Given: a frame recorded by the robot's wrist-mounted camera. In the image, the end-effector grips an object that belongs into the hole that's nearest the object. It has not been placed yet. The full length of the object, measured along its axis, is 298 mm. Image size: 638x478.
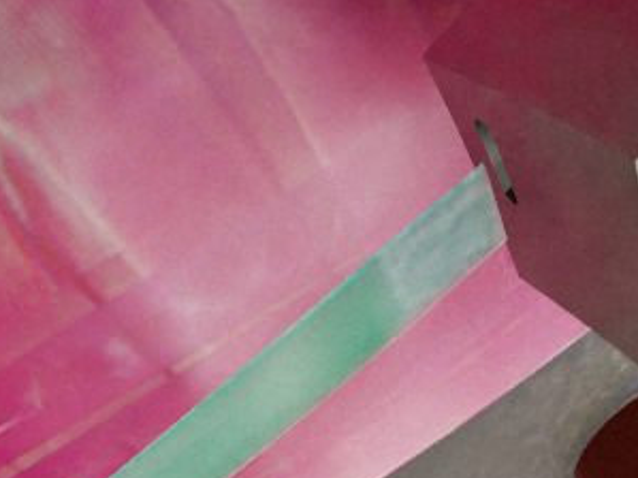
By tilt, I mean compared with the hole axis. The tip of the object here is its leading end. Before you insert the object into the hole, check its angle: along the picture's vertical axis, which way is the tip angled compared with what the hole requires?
Down

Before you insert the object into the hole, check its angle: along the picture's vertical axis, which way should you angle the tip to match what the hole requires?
Up

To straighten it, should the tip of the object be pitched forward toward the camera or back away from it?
The tip should be pitched forward toward the camera.

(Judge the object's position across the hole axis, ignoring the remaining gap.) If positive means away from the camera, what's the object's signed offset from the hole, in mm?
-4.6 mm

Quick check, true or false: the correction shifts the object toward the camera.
False

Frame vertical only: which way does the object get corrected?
Toward the top
